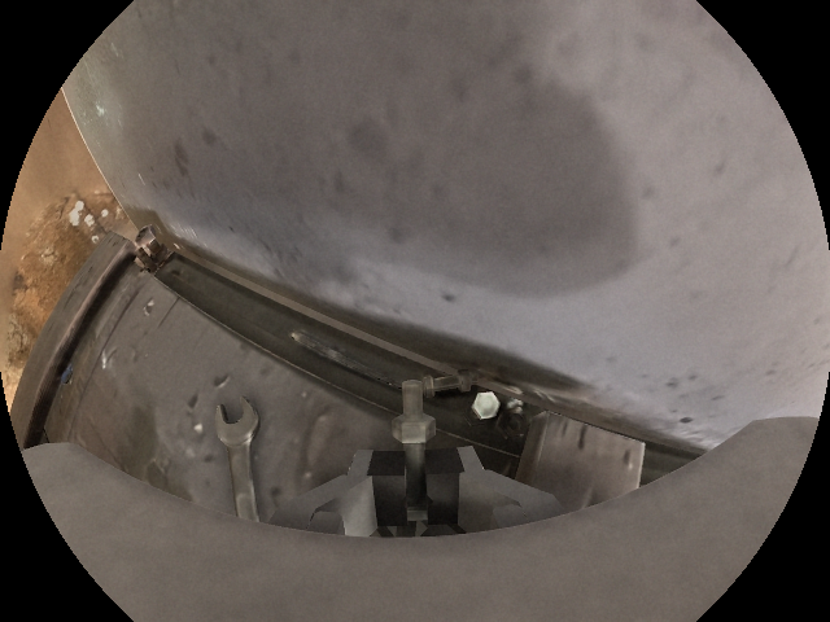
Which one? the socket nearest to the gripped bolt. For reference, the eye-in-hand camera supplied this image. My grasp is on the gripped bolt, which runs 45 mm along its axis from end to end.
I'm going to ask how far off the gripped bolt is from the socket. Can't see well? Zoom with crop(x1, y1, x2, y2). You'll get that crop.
crop(320, 370, 530, 580)
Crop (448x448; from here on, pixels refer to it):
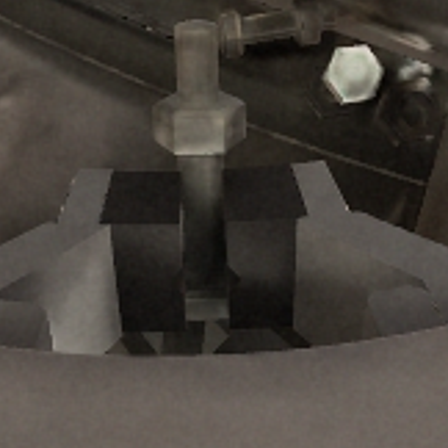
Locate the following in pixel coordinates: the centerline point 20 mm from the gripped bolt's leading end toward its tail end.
[201, 191]
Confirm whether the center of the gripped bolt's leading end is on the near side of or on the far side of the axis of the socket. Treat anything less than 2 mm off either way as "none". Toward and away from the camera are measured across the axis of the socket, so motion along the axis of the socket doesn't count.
Far side
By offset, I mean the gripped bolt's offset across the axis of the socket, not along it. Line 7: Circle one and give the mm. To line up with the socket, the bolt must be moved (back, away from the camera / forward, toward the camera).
Forward, toward the camera, 3.4 mm
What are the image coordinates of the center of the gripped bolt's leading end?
[206, 301]
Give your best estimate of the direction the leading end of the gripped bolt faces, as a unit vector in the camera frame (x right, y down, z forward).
[0.03, 1.00, -0.06]
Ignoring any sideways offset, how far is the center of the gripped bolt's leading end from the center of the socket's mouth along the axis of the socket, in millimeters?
4.4 mm
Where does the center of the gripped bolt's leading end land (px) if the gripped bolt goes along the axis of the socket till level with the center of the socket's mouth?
[204, 322]
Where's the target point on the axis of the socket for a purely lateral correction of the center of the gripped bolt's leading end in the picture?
[186, 313]
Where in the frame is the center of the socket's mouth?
[184, 334]
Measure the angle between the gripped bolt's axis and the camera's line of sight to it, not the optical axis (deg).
53
